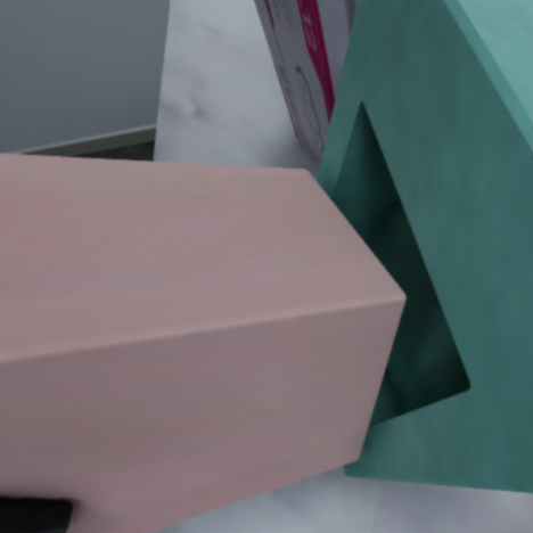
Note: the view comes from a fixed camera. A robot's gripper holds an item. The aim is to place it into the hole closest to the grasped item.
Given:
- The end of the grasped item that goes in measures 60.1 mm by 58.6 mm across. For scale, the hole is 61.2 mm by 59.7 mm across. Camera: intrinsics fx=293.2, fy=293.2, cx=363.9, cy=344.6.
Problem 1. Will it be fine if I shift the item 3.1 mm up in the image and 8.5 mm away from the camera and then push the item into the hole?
No. That move goes the wrong way. Tilt the item's back end 2° up in the image and 2° towards the camera, pivoting on its leading end. Twist it 24° clockwise, as seen from its back end. Move the item 3.1 mm up in the image and 8.5 mm towards the camera. Then push it straight in.
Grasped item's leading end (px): (334, 317)
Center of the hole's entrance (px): (355, 304)
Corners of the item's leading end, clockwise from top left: (308, 168), (412, 295), (360, 460), (306, 325)
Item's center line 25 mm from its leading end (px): (240, 331)
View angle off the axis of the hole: 67°
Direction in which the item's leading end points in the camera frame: [0.91, -0.18, 0.37]
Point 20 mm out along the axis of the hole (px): (276, 311)
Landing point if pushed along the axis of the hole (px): (344, 316)
